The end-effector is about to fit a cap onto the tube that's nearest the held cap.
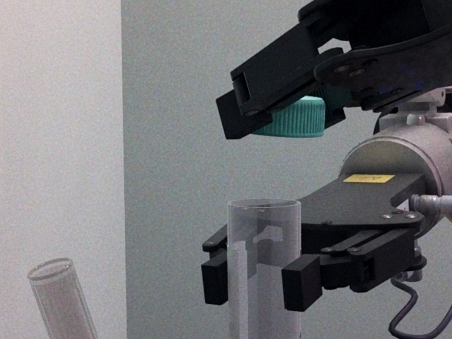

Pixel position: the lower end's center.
x=278, y=132
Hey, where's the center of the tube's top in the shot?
x=263, y=202
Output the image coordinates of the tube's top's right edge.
x=301, y=202
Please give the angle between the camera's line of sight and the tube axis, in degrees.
83°
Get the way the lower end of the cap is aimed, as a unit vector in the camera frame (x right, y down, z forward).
[-0.06, 0.99, 0.15]
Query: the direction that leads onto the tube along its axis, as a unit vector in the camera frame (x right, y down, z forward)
[0.01, 1.00, 0.08]
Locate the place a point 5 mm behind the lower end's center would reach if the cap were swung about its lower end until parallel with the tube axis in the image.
x=278, y=119
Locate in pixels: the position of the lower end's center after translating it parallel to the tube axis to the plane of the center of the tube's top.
x=279, y=201
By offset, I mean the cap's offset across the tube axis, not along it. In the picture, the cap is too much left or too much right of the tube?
Too much right
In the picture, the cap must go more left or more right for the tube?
More left
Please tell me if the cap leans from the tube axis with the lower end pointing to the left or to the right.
Left
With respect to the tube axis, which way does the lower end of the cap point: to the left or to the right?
Left
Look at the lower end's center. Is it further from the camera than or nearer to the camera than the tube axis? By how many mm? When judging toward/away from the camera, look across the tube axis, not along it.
Unclear from this view: somewhere between 1 mm nearer and 13 mm further. A closer look or another angle would help.
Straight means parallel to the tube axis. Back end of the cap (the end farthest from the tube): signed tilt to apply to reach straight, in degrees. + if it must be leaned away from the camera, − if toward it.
4°
